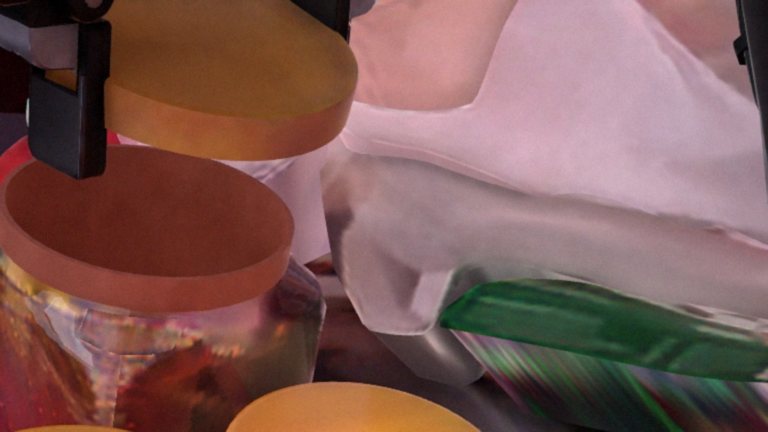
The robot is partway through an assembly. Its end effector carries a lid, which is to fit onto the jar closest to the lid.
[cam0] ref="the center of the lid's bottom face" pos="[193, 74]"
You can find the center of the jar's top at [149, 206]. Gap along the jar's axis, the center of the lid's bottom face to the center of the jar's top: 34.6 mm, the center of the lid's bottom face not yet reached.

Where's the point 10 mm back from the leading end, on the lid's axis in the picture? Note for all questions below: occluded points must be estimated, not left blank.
[202, 38]
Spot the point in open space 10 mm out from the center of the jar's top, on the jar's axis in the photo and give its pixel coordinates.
[154, 171]
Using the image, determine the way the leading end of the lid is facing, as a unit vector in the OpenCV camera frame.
[-0.26, 0.82, 0.51]
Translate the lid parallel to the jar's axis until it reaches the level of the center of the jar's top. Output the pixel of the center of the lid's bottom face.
[176, 199]
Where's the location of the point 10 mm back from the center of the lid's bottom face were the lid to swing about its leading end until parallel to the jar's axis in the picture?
[199, 36]
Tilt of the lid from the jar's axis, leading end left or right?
left
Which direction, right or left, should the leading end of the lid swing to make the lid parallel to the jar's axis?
right
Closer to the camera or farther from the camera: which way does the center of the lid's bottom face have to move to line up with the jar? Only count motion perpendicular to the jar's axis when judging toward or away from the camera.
closer
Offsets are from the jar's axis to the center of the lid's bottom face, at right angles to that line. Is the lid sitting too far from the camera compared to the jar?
Yes
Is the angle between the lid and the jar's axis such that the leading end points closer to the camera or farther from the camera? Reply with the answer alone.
farther
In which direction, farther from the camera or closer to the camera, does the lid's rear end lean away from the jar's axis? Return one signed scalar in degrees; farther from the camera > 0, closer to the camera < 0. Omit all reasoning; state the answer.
-6
